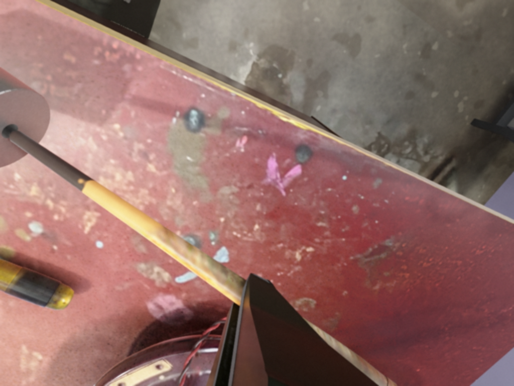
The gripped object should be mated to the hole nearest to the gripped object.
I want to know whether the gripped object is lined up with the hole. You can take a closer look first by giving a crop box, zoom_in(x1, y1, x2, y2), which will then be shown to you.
zoom_in(0, 80, 100, 180)
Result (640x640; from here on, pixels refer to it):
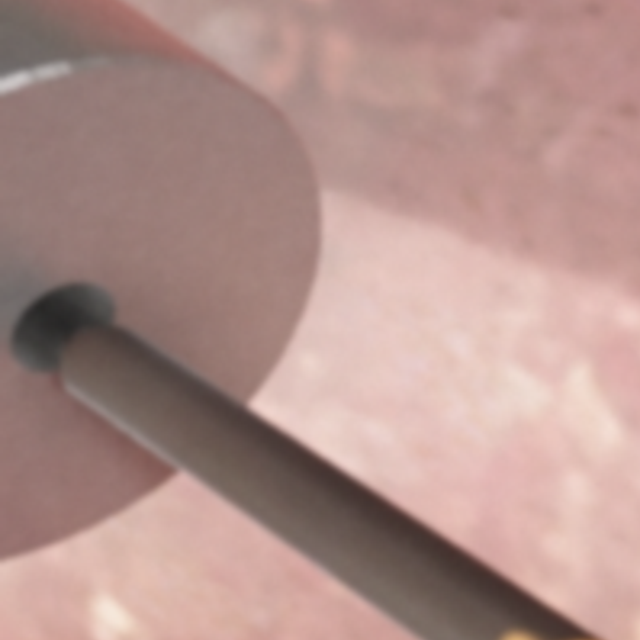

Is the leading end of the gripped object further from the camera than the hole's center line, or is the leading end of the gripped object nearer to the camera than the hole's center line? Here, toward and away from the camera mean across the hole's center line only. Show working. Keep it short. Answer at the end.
Leading end at (85, 348), hole at (64, 327)
Gap along the axis ≈ 1.2 mm
Pushed straight in, it lands at (72, 340)
Its miss has a component of 15.5 px further from the camera
Scale that way ≈ 8.97 px/mm
Offset = 15.5 / 8.97 = 1.7 mm
=> Further

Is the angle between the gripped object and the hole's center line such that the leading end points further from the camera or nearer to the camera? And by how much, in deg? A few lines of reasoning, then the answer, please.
Leading end at (85, 348)
30 mm back along its center line: (365, 542)
If it were straight, that would be at (388, 555)
The difference has a component of 23.8 px nearer to the camera
At about 6.73 px/mm, that's 23.8 / 6.73 = 3.5 mm
Its tail end leans asin(3.5 / 30) = 7° that way, so its leading end points further from the camera
=> Further, 7 degrees

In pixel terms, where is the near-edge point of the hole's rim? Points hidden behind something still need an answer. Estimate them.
(30, 304)

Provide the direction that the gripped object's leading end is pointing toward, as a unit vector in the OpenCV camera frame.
[-0.83, -0.54, 0.10]

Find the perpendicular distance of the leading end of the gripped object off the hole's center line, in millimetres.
1.8 mm
